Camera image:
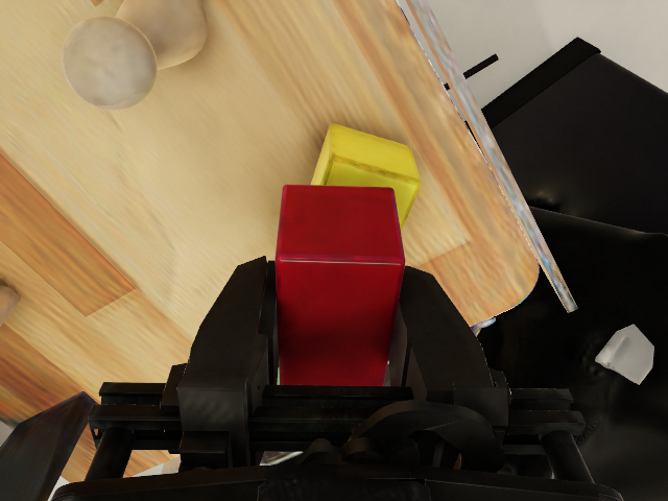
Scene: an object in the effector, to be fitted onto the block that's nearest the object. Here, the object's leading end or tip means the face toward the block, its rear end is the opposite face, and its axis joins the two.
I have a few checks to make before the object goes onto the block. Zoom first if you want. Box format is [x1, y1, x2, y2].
[210, 40, 540, 370]
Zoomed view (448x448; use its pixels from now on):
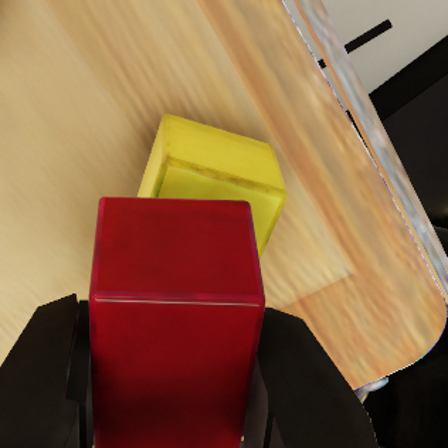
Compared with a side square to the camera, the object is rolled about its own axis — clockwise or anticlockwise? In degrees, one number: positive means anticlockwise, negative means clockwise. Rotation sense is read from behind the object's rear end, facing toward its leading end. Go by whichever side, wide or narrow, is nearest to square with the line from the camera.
-3
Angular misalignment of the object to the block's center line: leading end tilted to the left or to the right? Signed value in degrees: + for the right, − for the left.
0
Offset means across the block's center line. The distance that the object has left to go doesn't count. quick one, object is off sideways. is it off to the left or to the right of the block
to the left
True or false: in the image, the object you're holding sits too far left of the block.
True
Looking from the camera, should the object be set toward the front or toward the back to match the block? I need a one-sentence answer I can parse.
It should be set toward the back.
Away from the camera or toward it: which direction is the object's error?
Toward the camera.
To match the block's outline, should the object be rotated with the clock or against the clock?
with
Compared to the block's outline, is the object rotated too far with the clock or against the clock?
against
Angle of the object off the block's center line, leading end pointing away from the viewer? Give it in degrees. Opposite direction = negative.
-9
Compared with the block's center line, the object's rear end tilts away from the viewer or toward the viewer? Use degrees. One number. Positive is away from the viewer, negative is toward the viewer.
9
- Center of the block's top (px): (184, 289)
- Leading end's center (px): (168, 308)
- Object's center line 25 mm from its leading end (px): (169, 396)
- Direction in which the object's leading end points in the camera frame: [-0.01, -0.66, 0.75]
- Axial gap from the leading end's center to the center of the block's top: 12.2 mm
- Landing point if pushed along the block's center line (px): (168, 279)
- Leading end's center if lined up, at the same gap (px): (186, 319)
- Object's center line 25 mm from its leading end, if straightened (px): (168, 381)
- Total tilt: 9°
